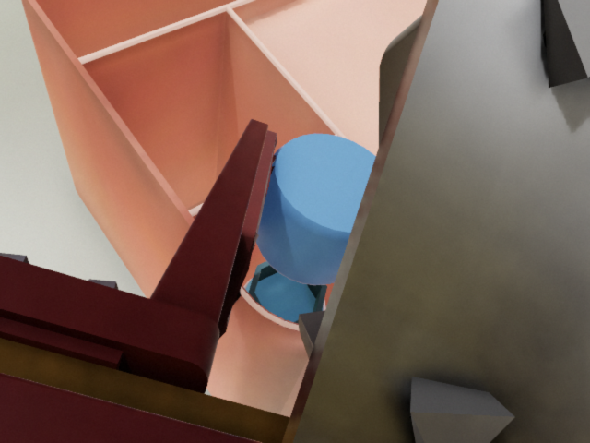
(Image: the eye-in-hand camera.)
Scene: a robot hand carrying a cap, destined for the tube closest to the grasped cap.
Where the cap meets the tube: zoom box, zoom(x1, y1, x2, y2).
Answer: zoom(200, 140, 410, 350)
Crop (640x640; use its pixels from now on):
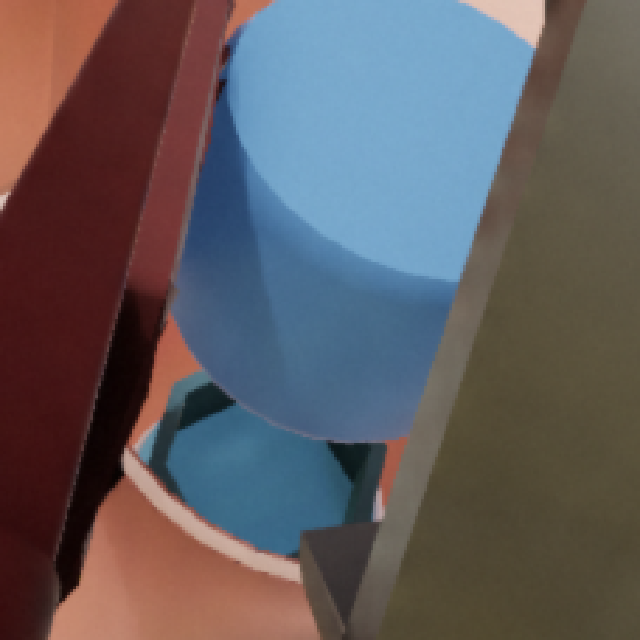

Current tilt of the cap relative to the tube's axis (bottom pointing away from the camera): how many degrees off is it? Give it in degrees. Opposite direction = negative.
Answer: -9

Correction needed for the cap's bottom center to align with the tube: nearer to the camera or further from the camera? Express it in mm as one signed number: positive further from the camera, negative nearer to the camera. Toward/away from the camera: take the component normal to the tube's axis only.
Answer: -2.4

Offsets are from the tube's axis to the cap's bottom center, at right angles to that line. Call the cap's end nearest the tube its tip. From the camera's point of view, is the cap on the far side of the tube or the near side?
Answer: The far side

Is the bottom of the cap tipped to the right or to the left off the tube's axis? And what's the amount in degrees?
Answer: 4° left

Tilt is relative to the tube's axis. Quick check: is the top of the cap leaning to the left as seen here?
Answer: No.

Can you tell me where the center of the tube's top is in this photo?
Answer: [269, 455]

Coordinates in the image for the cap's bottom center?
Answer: [324, 304]

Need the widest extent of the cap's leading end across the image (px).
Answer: 340

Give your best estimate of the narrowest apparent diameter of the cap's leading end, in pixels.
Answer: 260

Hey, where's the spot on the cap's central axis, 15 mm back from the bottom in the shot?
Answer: [389, 178]

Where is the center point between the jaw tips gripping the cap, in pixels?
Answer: [380, 169]

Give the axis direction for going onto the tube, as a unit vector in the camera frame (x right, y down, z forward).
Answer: [-0.16, 0.50, 0.85]

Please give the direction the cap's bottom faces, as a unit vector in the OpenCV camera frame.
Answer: [-0.28, 0.60, 0.75]

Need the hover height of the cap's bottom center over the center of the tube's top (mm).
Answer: 22.9

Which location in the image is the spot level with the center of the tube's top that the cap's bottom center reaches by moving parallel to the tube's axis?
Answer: [277, 431]

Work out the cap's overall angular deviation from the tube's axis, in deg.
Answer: 10
